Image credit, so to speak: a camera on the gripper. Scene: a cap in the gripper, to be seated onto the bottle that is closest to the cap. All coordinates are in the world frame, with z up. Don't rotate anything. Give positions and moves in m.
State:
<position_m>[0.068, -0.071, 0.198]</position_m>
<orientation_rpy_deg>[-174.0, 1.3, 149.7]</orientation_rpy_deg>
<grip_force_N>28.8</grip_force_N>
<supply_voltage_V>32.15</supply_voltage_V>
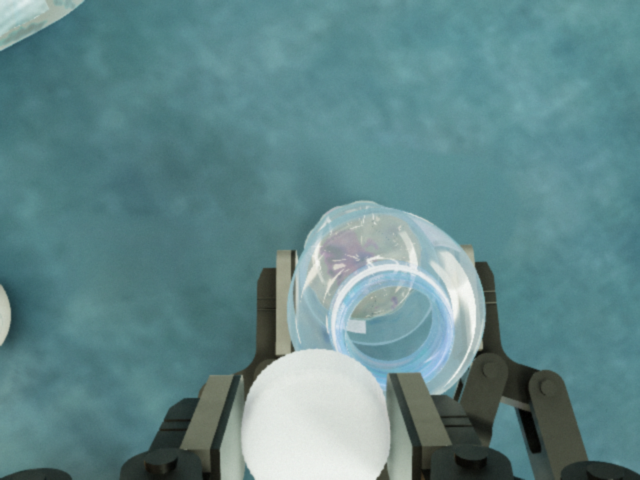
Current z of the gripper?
0.198
